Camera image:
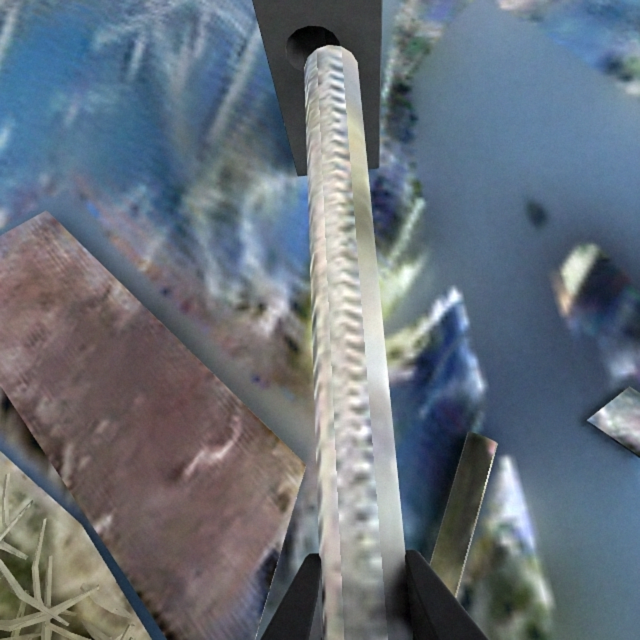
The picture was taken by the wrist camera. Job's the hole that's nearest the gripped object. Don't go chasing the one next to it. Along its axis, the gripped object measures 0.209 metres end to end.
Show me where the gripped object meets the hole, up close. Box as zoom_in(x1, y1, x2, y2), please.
zoom_in(170, 0, 460, 290)
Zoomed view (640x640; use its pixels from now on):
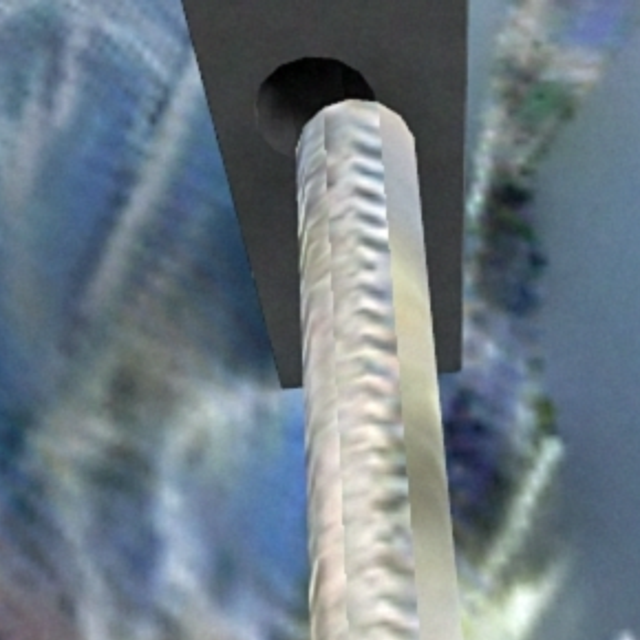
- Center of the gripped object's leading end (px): [355, 154]
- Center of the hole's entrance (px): [314, 111]
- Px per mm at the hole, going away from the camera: 5.4
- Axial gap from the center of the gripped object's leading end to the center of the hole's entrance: 10.8 mm
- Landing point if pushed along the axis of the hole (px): [352, 99]
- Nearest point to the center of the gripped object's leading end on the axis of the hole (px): [317, 167]
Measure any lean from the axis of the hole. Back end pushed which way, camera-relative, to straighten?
Away from the camera.
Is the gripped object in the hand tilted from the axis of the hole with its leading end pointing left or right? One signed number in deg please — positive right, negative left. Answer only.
0
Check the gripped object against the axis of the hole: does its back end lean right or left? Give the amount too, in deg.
0°
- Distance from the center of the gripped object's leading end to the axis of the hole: 6.2 mm
